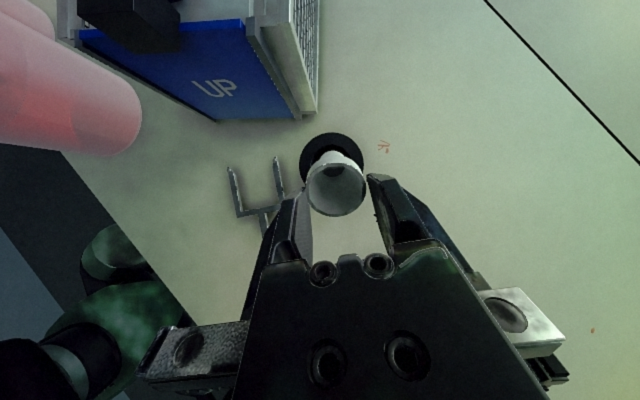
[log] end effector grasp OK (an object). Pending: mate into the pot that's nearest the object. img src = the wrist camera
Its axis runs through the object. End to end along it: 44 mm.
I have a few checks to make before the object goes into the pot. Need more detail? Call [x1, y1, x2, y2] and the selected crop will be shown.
[270, 90, 400, 220]
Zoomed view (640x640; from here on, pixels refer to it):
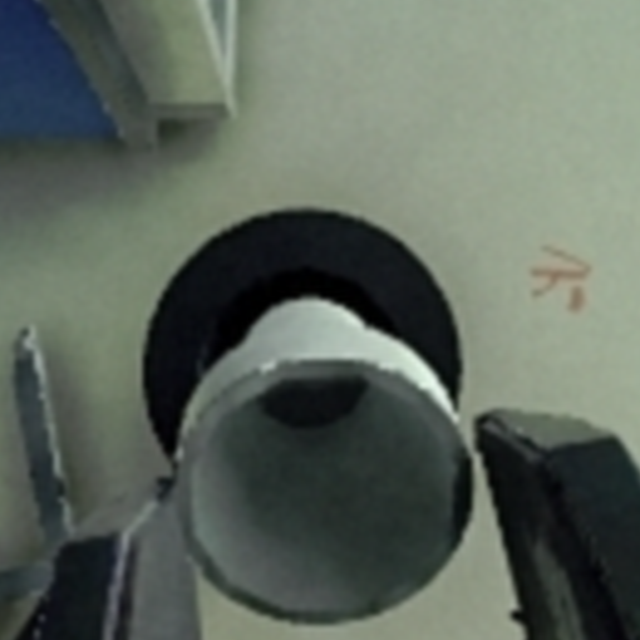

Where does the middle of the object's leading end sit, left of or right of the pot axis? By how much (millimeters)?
right, 1.6 mm

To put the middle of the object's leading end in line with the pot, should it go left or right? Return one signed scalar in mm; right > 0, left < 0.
-1.6

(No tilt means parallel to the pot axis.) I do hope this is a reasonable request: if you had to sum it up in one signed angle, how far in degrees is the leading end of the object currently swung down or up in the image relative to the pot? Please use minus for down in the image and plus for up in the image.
+27°

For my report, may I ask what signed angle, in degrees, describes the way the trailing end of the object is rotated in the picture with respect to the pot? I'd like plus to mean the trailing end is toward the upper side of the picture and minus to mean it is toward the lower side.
-27°

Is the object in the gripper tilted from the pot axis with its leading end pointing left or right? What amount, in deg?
left, 4°

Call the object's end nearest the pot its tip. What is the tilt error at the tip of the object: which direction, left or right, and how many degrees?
Left, 4°

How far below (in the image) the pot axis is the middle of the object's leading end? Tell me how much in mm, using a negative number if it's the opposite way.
0.5

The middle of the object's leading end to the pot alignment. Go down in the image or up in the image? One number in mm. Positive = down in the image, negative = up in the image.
-0.5
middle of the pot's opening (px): (299, 369)
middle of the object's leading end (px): (307, 365)
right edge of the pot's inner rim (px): (398, 368)
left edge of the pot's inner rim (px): (202, 371)
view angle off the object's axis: 19°
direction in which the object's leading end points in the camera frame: [0.02, -0.49, 0.87]
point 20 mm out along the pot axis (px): (292, 348)
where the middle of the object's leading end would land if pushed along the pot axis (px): (309, 373)
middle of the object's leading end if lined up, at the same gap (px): (296, 362)
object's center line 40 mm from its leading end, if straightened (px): (291, 311)
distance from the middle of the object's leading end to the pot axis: 1.7 mm
